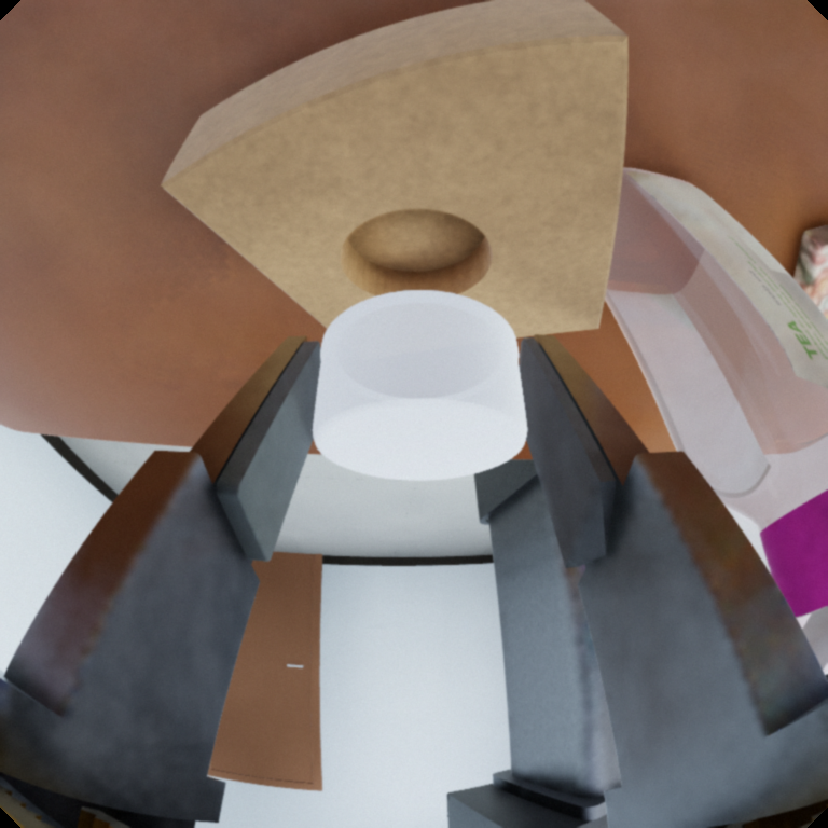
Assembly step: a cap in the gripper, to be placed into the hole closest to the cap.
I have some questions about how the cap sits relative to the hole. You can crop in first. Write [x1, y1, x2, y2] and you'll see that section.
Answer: [180, 100, 660, 580]
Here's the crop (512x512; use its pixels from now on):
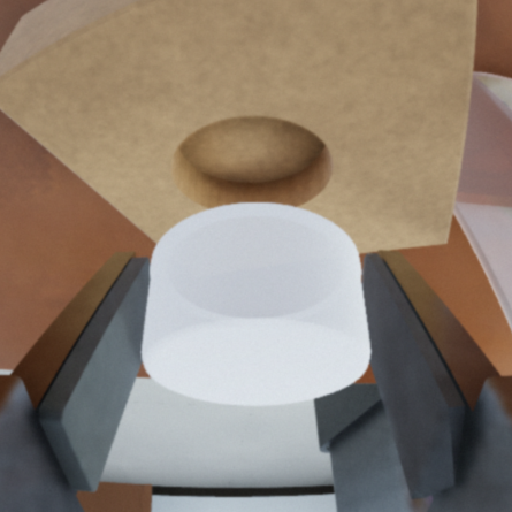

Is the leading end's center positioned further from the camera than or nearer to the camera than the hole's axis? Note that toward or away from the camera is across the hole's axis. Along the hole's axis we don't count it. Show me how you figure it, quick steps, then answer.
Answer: Leading end at (255, 276), hole at (252, 172)
Gap along the axis ≈ 34.1 mm
Pushed straight in, it lands at (252, 143)
Its miss has a component of 29.7 px nearer to the camera
Scale that way ≈ 2.59 px/mm
Offset = 29.7 / 2.59 = 11.5 mm
Answer: Nearer

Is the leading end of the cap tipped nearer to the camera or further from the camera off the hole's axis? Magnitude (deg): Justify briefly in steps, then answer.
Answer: Leading end at (255, 276)
20 mm back along its center line: (256, 373)
If it were straight, that would be at (257, 378)
The difference has a component of 3.8 px nearer to the camera
At about 1.03 px/mm, that's 3.8 / 1.03 = 3.7 mm
Its back end leans asin(3.7 / 20) = 11° that way, so its leading end points further from the camera
Answer: 11 degrees further
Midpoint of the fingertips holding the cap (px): (256, 287)
